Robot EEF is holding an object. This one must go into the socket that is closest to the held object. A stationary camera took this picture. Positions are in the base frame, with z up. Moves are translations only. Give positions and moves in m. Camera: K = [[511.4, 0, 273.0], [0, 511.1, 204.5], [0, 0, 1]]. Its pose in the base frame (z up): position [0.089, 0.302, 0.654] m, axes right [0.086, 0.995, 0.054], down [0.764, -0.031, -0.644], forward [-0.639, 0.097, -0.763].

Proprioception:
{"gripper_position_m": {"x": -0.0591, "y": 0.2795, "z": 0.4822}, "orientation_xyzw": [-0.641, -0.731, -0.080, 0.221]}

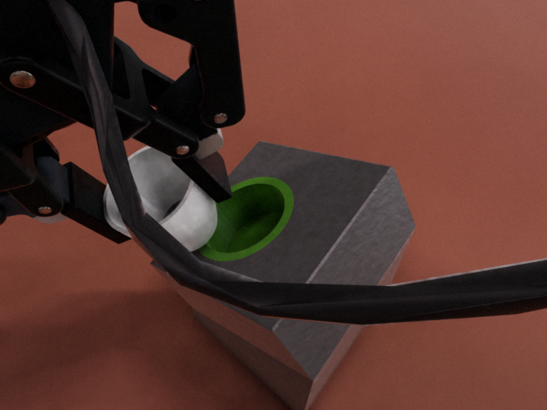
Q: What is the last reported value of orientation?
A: [-0.641, -0.731, -0.080, 0.221]

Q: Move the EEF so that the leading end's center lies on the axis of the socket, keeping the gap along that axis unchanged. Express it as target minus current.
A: {"x": -0.0031, "y": 0.0204, "z": 0.0099}
